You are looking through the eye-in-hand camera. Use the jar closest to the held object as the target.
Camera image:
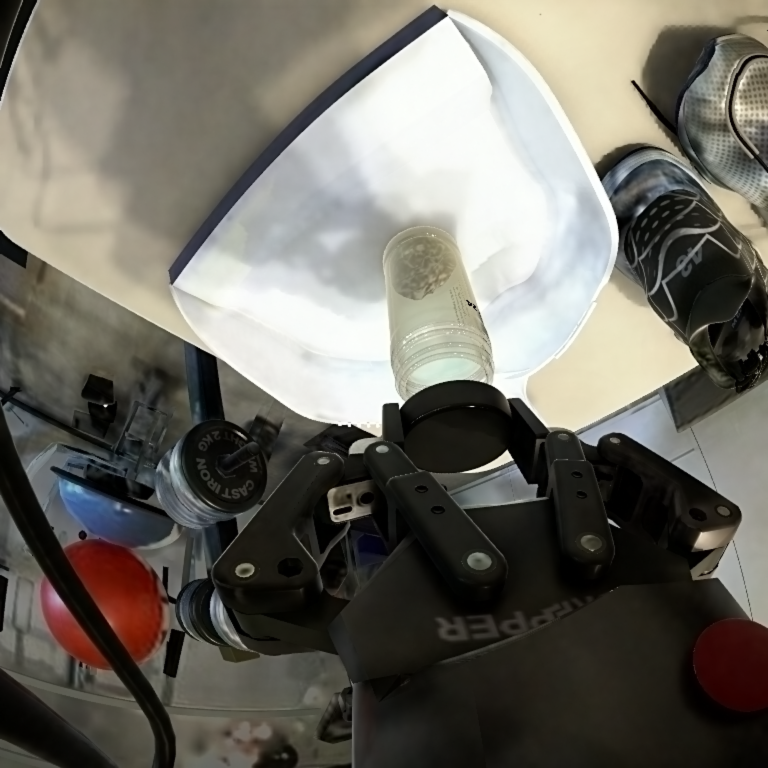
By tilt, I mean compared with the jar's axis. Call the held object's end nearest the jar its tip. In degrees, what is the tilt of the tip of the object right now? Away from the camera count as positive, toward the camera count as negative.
+6°

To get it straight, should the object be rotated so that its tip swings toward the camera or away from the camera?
Toward the camera

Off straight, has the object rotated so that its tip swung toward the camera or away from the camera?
Away from the camera

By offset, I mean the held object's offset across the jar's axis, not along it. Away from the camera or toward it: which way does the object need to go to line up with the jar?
toward
